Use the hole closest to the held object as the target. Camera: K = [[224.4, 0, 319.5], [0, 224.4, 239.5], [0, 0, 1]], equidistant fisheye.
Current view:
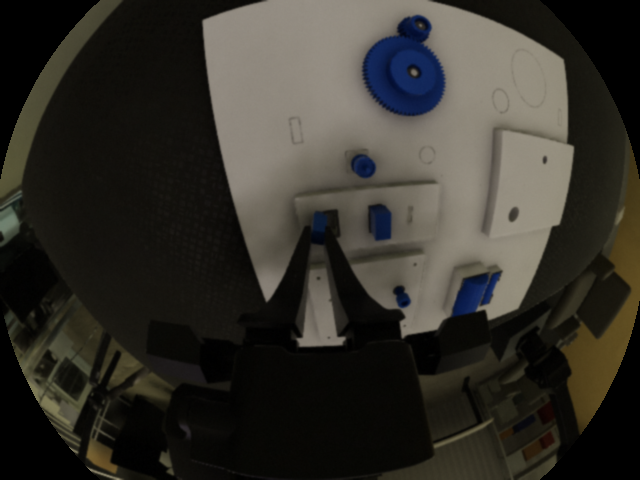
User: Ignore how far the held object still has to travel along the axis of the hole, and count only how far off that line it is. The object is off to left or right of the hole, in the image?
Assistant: Left
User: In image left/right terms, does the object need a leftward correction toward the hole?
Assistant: No
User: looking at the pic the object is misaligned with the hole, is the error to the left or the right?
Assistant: to the left
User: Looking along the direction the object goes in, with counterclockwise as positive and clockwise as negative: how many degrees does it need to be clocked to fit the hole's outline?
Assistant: 19°
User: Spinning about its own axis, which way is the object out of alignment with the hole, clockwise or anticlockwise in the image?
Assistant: It's out clockwise.
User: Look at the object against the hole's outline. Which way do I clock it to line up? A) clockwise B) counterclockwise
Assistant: B
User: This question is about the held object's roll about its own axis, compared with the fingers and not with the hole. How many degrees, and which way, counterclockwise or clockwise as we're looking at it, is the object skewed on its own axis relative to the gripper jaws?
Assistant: 12 degrees clockwise
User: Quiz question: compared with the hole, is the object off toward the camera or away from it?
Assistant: Toward it
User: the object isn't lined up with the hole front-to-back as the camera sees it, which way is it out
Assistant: forward, toward the camera
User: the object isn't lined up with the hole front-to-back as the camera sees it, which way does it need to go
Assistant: back, away from the camera
